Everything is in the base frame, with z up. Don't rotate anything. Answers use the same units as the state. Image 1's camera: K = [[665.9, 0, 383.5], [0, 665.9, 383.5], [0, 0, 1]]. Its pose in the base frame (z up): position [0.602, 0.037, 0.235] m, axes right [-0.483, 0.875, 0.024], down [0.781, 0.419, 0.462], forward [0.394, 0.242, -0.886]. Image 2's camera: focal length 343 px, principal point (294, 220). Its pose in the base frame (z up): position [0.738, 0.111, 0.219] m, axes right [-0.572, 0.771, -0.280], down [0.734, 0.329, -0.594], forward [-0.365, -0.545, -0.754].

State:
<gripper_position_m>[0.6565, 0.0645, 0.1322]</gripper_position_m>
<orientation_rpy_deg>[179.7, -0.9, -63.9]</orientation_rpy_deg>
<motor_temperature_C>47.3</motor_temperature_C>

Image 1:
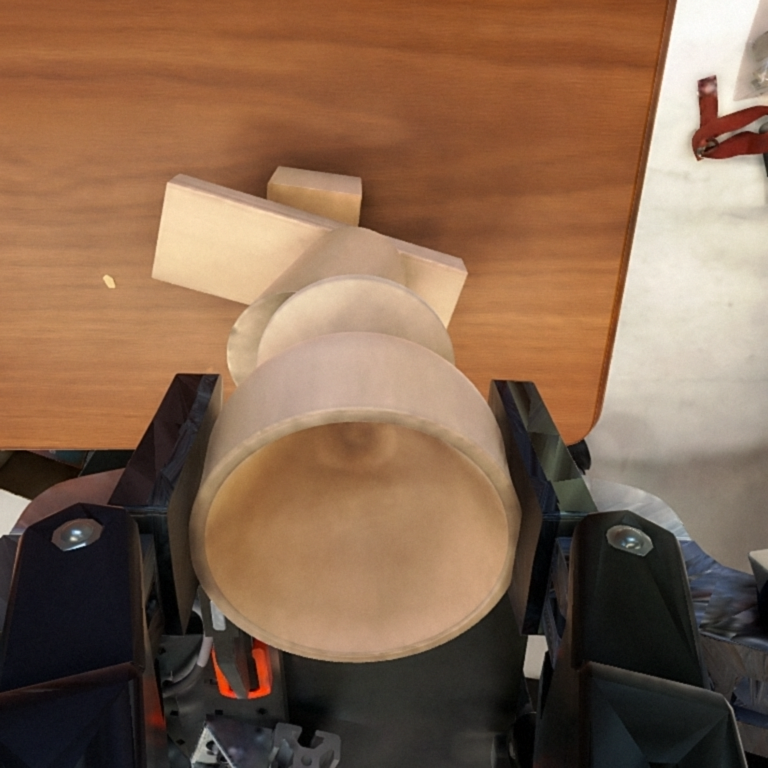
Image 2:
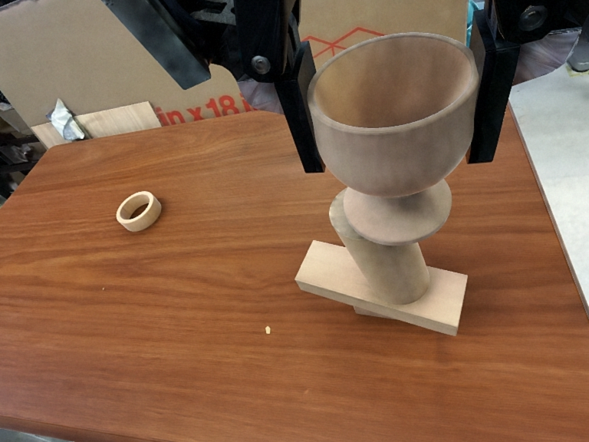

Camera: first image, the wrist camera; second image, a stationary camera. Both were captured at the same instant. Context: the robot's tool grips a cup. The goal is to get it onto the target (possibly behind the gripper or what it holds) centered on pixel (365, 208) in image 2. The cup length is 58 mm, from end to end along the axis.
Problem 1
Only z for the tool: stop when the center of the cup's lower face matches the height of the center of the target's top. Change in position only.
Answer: [0.0000, 0.0000, -0.0017]
